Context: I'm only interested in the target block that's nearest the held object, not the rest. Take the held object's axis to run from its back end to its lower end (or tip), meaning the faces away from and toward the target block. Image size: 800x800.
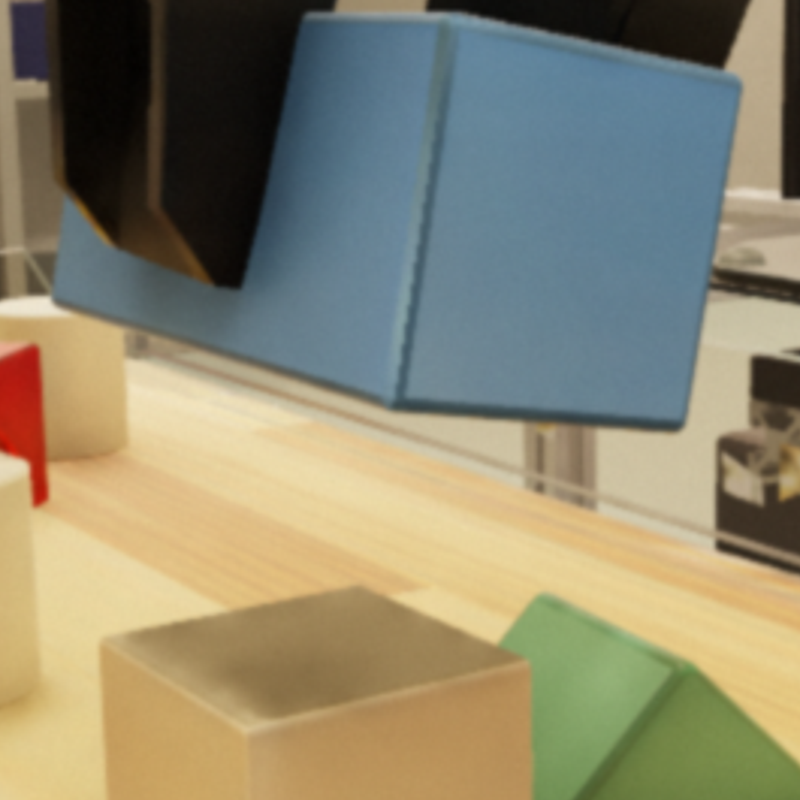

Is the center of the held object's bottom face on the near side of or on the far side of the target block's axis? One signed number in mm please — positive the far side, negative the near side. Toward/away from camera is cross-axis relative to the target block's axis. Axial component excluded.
-3.1
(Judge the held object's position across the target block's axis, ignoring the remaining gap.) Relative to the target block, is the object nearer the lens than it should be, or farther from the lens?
Nearer
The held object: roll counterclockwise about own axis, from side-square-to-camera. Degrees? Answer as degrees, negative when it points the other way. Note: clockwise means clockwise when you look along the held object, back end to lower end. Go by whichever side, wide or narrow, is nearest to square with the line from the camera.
33
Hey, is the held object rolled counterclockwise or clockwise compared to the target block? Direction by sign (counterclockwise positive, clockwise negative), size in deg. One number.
1
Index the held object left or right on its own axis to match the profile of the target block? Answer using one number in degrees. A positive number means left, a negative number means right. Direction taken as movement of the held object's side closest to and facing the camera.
1
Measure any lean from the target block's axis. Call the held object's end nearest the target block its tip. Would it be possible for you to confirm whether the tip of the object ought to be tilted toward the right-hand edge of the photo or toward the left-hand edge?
It ought to be tilted toward the right-hand edge.
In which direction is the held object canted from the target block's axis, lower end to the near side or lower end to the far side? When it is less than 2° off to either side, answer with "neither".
near side
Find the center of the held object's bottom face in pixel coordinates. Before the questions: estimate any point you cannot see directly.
[334, 365]
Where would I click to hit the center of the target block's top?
[308, 646]
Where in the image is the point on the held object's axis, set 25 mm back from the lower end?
[376, 79]
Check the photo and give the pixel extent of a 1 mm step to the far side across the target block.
3.5
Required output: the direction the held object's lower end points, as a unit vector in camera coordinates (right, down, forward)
[-0.14, 0.98, 0.10]
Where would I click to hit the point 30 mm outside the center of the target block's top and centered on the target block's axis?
[297, 323]
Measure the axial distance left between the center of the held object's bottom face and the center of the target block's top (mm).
26.7 mm
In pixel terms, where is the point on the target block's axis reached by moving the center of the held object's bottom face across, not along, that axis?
[299, 360]
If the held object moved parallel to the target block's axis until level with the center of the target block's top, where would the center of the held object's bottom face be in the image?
[343, 656]
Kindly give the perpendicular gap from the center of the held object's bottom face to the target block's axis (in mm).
4.4 mm
